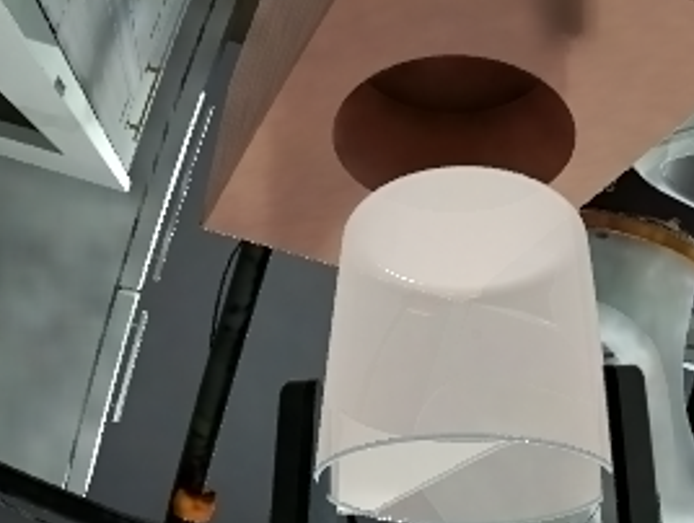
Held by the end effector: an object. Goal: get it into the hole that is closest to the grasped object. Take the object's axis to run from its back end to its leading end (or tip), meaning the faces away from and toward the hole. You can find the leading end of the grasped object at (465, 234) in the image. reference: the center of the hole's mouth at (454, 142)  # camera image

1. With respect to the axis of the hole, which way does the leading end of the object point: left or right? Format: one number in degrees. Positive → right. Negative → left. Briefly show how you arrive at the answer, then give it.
Leading end at (465, 234)
30 mm back along its center line: (465, 385)
If it were straight, that would be at (465, 385)
The difference has a component of 0.4 px right
At about 6.04 px/mm, that's 0.4 / 6.04 = 0.1 mm
Its back end leans asin(0.1 / 30) = 0° that way
Final answer: 0
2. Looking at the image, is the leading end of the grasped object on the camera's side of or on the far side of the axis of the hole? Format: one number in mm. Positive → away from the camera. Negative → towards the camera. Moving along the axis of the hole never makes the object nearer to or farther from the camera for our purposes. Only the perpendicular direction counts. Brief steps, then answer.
Leading end at (465, 234), hole at (454, 142)
Gap along the axis ≈ 19.5 mm
Pushed straight in, it lands at (464, 152)
Its miss has a component of 9.9 px away from the camera
Scale that way ≈ 3.28 px/mm
Offset = 9.9 / 3.28 = 3.0 mm
Final answer: +3.0
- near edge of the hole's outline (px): (452, 54)
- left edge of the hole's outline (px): (333, 143)
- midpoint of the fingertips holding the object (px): (463, 381)
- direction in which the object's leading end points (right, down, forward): [0.02, -0.90, 0.43]
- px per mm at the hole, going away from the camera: 3.3
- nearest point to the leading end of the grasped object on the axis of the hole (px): (453, 225)
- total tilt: 0°
